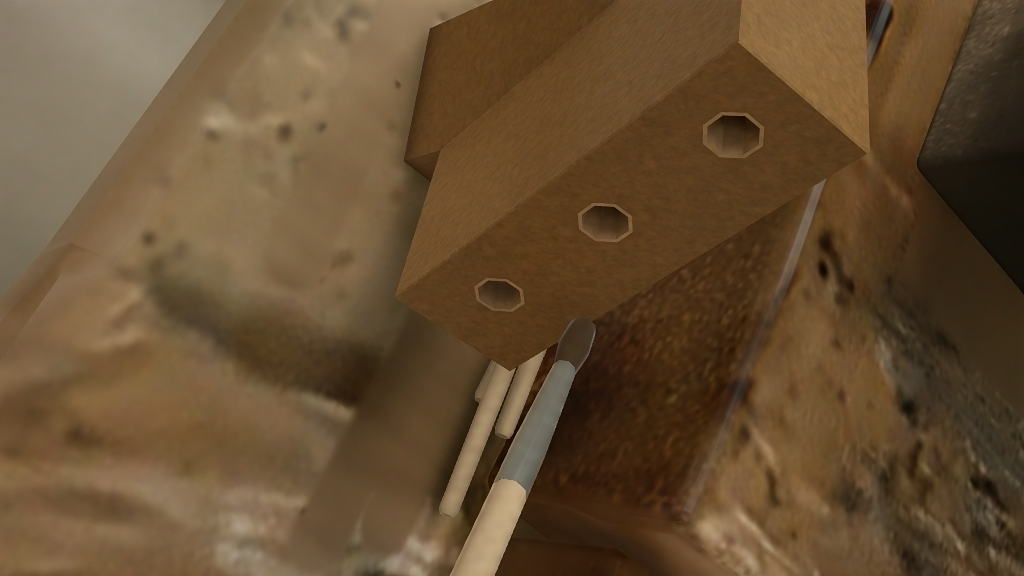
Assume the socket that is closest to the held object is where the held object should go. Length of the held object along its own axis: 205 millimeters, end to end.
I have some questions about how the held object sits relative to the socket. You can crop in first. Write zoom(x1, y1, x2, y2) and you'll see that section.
zoom(430, 150, 740, 460)
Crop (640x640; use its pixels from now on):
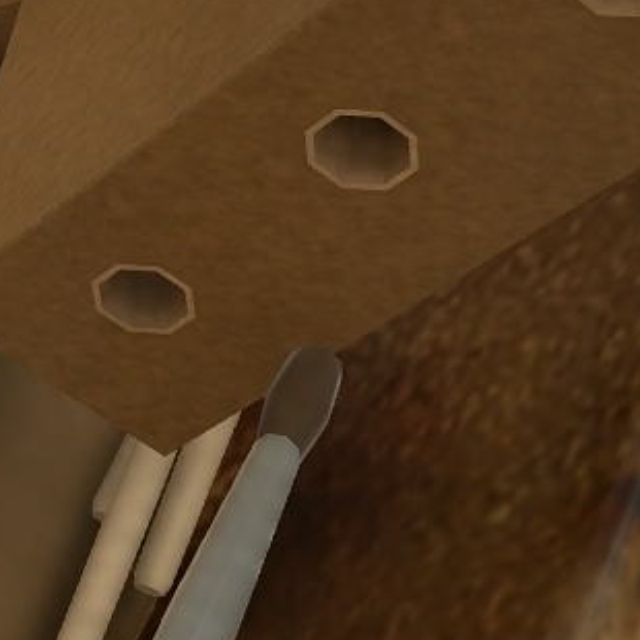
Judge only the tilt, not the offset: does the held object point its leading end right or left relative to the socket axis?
right
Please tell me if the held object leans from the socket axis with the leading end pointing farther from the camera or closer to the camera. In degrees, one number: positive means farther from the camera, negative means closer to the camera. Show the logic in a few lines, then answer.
If it were straight, the held object would be seen about 51° from end-on
It's seen about 37° from end-on
Its back end leans 51 - 37 = 14° closer to the camera, so its leading end points farther from the camera
Final answer: 14
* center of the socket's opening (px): (361, 150)
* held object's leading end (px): (325, 344)
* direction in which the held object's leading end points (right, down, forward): [0.29, -0.53, 0.79]
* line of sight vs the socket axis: 46°
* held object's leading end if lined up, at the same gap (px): (328, 343)
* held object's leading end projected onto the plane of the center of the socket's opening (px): (358, 151)
